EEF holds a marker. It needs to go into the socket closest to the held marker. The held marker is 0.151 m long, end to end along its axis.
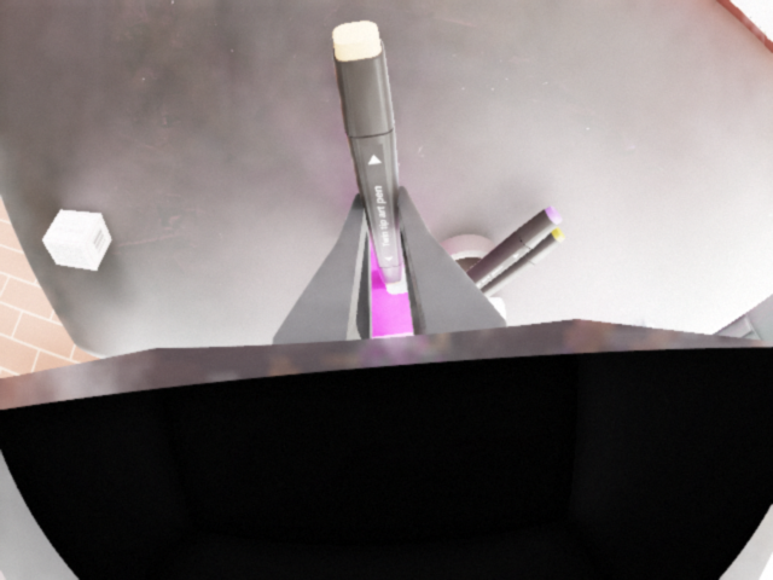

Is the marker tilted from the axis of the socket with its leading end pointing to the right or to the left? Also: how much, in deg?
3.1 degrees left
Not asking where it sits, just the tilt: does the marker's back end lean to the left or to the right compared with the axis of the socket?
right
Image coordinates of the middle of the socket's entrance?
x=400, y=280
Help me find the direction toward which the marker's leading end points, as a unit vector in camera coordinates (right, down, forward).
[0.07, 0.34, 0.94]
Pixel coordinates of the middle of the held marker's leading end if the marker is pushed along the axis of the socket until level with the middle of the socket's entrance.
x=392, y=279
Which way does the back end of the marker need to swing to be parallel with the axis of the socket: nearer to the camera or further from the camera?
further
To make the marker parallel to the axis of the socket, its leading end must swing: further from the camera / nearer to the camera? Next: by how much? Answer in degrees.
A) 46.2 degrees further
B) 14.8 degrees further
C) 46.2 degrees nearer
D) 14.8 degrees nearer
D
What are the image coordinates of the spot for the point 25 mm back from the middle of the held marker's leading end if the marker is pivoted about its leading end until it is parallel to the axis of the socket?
x=384, y=249
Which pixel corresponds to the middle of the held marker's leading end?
x=391, y=276
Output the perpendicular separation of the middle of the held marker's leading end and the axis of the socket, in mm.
5
